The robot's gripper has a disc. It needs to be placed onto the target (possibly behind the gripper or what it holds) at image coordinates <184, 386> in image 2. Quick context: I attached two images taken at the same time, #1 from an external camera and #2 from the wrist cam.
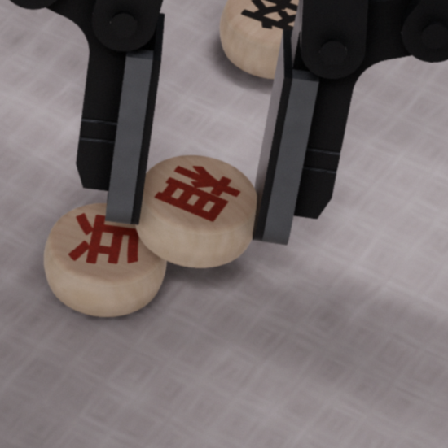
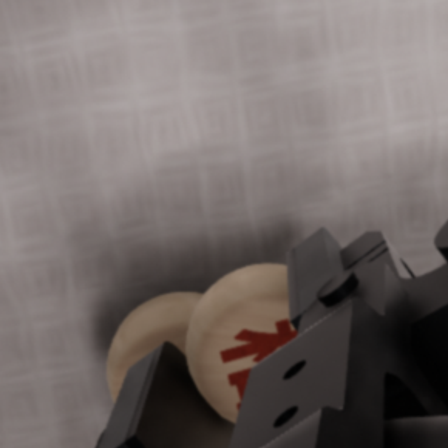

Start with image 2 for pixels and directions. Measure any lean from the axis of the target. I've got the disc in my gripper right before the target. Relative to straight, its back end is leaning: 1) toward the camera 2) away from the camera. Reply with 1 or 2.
1
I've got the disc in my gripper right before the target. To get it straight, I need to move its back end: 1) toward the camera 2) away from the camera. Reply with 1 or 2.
2
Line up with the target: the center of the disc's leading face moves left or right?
left
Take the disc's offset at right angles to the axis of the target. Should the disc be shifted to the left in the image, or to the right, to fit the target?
It should be shifted to the left.
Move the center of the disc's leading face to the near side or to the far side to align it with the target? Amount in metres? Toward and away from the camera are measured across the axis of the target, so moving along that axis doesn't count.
far side, 0.0103 m
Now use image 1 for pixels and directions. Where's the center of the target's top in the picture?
[106, 240]
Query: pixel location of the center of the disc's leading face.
[192, 231]
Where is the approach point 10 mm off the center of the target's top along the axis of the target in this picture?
[109, 204]
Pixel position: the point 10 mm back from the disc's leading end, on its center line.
[199, 193]
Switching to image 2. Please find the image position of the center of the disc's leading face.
[263, 328]
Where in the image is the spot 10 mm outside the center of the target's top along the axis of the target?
[187, 425]
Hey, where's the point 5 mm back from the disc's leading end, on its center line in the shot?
[267, 344]
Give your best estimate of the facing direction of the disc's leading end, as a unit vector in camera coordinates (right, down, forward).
[-0.16, -0.30, 0.94]
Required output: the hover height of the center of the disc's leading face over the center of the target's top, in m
0.0027 m
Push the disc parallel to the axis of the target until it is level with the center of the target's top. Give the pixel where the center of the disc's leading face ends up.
[261, 318]
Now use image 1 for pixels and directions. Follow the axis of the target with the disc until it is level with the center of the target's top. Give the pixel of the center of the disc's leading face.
[191, 240]
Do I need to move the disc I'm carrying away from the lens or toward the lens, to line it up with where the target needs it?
I need to move it toward the lens.
